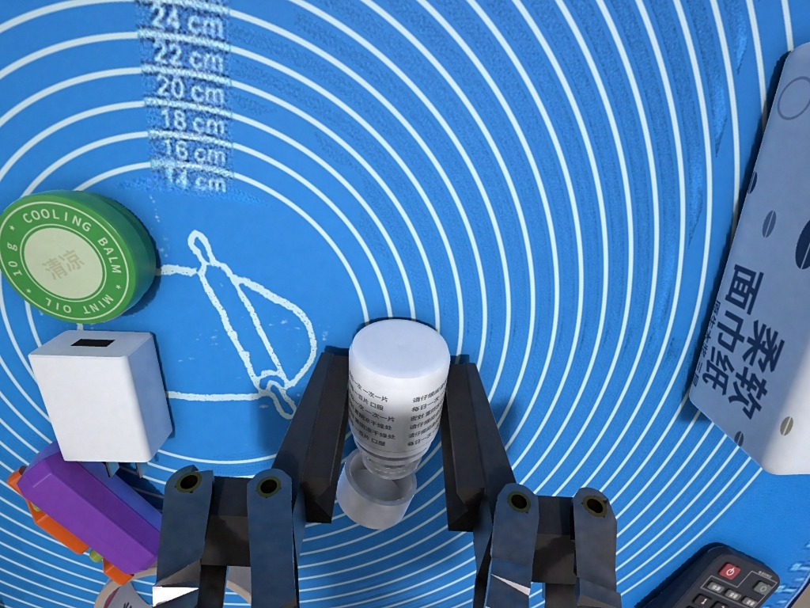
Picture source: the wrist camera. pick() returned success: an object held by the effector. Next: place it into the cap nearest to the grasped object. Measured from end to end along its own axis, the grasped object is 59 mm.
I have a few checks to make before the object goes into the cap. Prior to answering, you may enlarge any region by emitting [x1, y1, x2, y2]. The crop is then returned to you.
[290, 290, 510, 510]
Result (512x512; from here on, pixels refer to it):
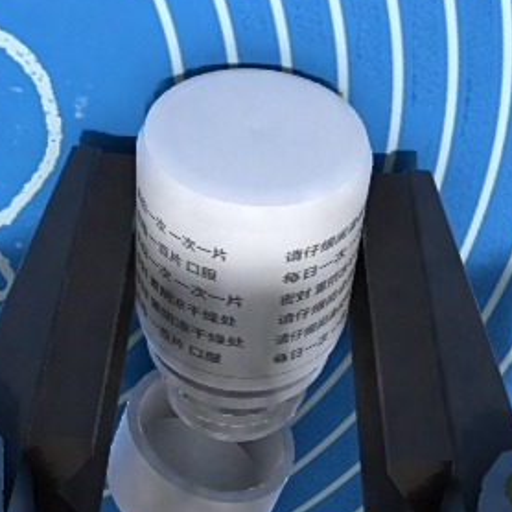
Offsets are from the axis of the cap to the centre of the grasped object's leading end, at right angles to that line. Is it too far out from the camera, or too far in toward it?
Too far out from the camera, 4.8 mm.
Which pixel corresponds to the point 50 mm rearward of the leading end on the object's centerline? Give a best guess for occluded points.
[253, 170]
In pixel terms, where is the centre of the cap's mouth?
[212, 425]
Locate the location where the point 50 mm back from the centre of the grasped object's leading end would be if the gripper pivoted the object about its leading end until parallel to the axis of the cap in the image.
[332, 157]
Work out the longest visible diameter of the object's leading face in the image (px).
137 px
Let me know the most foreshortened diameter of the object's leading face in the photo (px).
113 px
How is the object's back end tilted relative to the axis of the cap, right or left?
Left
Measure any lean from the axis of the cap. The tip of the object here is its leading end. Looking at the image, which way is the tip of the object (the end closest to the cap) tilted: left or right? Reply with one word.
right
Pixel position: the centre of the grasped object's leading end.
[234, 382]
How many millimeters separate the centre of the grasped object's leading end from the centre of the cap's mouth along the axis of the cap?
6.7 mm
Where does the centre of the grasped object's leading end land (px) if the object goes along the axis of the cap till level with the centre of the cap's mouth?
[222, 409]
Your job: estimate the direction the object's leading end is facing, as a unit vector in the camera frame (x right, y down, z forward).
[-0.08, 0.85, 0.52]
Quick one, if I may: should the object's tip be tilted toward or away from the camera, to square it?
Toward
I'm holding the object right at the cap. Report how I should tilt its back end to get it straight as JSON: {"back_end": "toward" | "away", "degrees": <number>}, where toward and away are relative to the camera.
{"back_end": "away", "degrees": 12.8}
